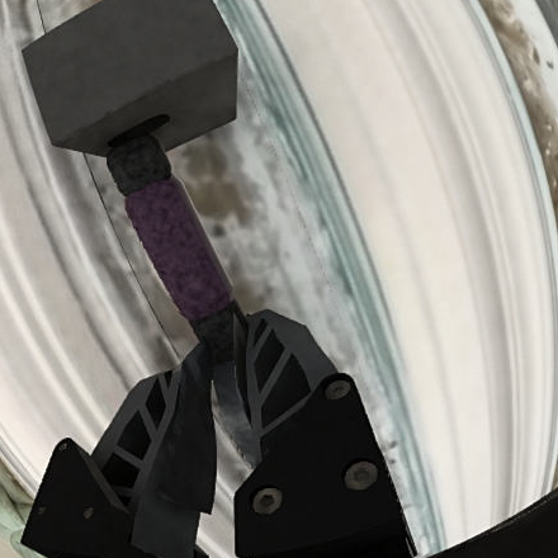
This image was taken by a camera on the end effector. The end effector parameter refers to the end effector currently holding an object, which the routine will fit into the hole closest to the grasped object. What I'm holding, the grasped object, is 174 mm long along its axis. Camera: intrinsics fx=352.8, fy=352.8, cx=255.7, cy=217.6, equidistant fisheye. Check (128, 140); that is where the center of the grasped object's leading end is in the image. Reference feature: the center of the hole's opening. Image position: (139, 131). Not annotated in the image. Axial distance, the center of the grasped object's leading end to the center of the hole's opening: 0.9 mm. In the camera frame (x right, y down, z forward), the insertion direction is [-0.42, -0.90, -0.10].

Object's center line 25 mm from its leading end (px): (161, 212)
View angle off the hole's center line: 75°
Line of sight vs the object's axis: 83°
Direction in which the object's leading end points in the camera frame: [-0.40, -0.89, -0.22]
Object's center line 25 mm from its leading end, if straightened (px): (160, 213)
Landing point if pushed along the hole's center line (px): (126, 138)
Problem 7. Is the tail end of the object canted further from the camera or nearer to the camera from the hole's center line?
Further
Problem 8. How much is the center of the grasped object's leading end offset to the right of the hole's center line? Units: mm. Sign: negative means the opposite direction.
-4.3
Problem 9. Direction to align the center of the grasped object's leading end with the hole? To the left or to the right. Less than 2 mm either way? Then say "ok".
Right
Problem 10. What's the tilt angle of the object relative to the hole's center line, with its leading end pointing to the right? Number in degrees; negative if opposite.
0
